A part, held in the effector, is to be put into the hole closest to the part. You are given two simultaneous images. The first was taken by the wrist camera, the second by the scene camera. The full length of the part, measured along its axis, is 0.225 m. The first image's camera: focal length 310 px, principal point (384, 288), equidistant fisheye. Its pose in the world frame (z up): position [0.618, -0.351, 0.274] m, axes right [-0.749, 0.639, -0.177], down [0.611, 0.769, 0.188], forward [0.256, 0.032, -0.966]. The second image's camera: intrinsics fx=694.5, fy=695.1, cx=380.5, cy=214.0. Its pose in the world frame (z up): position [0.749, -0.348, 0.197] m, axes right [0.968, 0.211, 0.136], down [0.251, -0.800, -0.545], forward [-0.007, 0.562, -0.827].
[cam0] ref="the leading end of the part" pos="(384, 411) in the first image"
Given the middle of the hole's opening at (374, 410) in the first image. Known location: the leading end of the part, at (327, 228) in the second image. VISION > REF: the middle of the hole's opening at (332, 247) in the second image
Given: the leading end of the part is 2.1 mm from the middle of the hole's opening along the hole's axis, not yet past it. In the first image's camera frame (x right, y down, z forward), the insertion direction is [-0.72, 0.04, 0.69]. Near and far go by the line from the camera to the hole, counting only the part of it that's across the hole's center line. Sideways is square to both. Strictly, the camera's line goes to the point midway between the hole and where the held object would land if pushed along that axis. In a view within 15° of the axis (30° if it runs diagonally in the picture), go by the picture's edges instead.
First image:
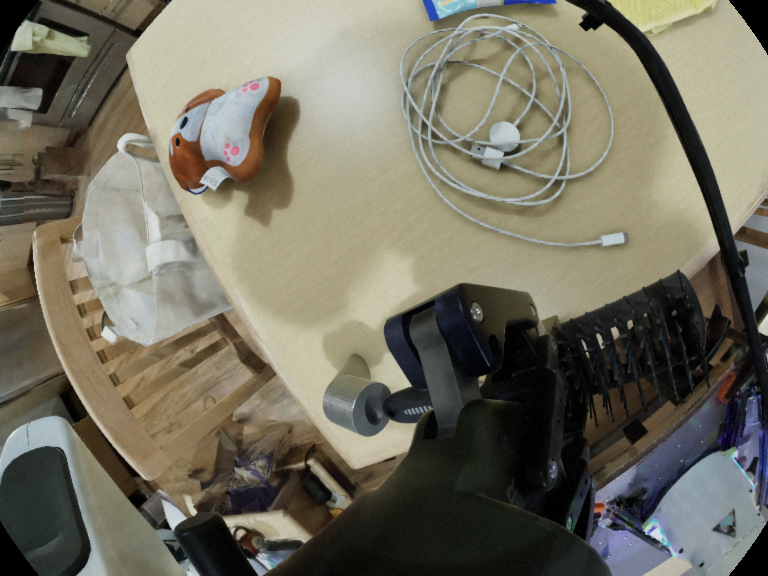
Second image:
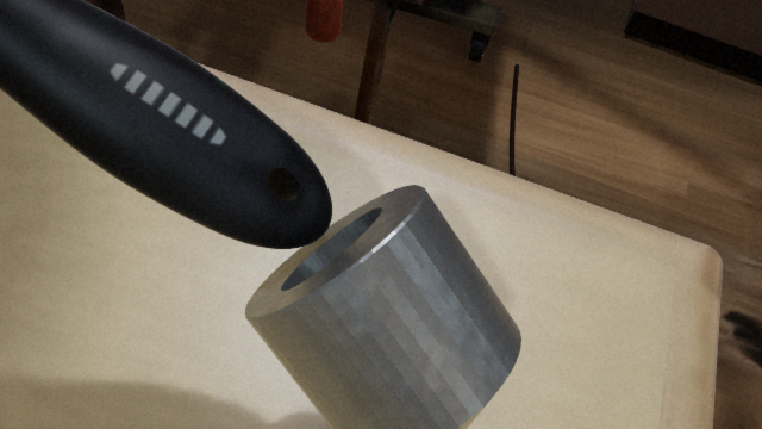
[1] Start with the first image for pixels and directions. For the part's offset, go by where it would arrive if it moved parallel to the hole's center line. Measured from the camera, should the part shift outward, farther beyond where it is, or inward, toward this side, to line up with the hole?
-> Inward

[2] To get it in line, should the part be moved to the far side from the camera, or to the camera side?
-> To the camera side, 9.3 mm.

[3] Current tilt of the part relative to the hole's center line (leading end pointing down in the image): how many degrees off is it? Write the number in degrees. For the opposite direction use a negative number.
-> 19
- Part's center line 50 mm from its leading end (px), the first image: (433, 401)
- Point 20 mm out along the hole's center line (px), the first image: (393, 416)
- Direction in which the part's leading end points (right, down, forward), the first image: [-0.69, 0.39, 0.60]
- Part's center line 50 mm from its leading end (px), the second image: (123, 97)
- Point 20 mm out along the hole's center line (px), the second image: (275, 168)
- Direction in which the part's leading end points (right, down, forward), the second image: [0.81, 0.54, 0.25]
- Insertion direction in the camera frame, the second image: [0.56, 0.80, 0.21]
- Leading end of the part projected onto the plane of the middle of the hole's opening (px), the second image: (332, 236)
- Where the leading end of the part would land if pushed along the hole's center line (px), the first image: (382, 410)

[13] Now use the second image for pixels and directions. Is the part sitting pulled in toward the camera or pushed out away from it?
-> Pushed out away from the camera, 9.3 mm.

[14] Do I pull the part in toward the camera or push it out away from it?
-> Pull it in toward the camera, 9.3 mm.

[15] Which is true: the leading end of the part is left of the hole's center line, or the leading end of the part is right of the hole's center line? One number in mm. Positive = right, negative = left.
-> 1.4

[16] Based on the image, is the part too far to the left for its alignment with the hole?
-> No
